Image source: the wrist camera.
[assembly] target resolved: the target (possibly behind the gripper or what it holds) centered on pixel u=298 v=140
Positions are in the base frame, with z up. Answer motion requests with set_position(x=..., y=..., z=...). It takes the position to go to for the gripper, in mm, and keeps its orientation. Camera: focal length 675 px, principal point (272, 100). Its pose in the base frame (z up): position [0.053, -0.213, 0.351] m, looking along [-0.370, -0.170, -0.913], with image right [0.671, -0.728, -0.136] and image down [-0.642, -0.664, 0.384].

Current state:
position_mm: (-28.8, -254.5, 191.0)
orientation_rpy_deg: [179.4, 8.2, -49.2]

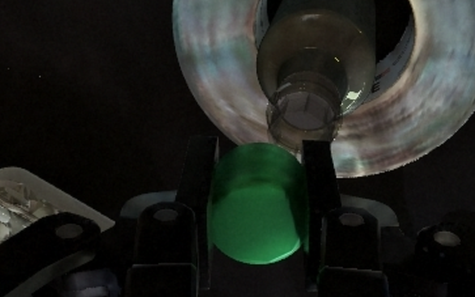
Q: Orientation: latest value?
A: [179.4, 8.2, -49.2]
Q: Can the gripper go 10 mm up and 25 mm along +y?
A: set_position(x=-28.8, y=-229.5, z=201.0)
